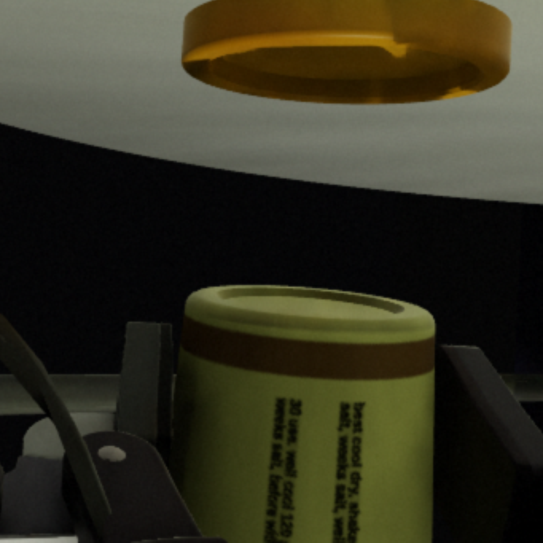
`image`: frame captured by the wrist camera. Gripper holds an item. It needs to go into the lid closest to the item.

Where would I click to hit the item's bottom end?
(308, 300)
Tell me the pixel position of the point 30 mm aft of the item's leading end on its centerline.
(295, 491)
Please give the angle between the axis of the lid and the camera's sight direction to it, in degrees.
78 degrees
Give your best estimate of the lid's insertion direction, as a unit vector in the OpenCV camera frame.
[0.07, -1.00, 0.06]
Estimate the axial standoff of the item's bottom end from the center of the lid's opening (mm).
35.8 mm
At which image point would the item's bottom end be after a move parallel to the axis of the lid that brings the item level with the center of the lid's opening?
(322, 69)
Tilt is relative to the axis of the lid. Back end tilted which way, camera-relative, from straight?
Away from the camera.
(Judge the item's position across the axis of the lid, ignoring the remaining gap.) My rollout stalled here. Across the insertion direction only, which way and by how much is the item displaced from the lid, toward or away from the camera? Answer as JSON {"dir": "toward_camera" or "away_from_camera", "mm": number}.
{"dir": "toward_camera", "mm": 3.6}
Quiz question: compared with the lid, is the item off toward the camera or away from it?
Toward it
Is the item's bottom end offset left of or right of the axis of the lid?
Left
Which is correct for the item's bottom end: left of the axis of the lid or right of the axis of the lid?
Left
